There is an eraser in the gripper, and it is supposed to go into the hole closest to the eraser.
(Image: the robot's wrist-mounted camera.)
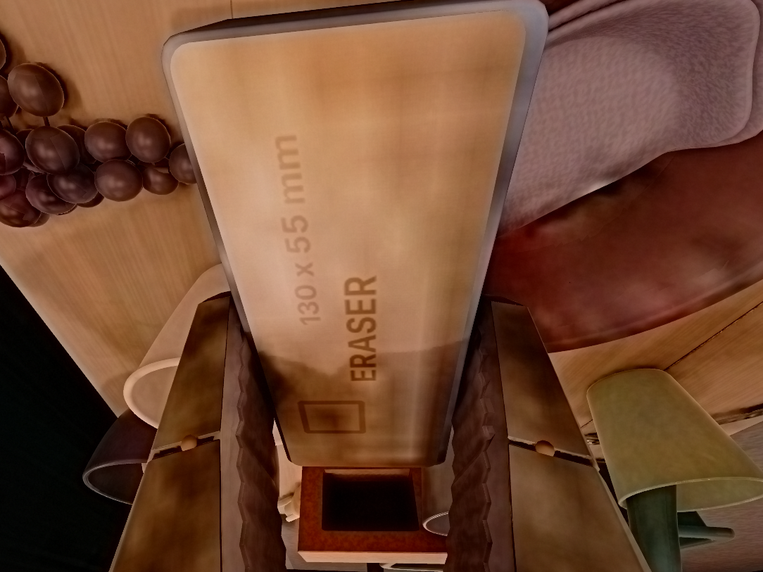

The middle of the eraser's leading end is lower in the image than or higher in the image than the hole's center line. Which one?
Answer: Lower

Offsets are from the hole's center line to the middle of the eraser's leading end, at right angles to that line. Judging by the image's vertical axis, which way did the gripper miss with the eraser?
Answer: Down

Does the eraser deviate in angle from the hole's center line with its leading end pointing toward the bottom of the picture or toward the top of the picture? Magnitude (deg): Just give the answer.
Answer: 8 deg down

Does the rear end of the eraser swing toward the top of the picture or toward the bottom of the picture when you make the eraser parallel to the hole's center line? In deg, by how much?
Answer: 8 deg down

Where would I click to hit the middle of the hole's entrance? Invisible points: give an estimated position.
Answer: (368, 498)

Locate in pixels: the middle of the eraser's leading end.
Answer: (363, 427)

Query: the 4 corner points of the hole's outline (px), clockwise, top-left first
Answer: (322, 469), (411, 468), (419, 531), (321, 530)

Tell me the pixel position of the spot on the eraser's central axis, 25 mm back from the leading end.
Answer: (361, 388)

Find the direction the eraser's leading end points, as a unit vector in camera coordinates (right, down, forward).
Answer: [0.09, 0.79, 0.61]

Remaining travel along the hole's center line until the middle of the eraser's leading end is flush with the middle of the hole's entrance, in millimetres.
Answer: Can't tell exactly from nearly end-on: probably 115 to 144 mm. A side view would help.

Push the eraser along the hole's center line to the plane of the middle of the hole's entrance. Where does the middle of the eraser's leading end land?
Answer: (368, 509)

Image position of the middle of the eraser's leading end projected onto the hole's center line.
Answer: (363, 412)
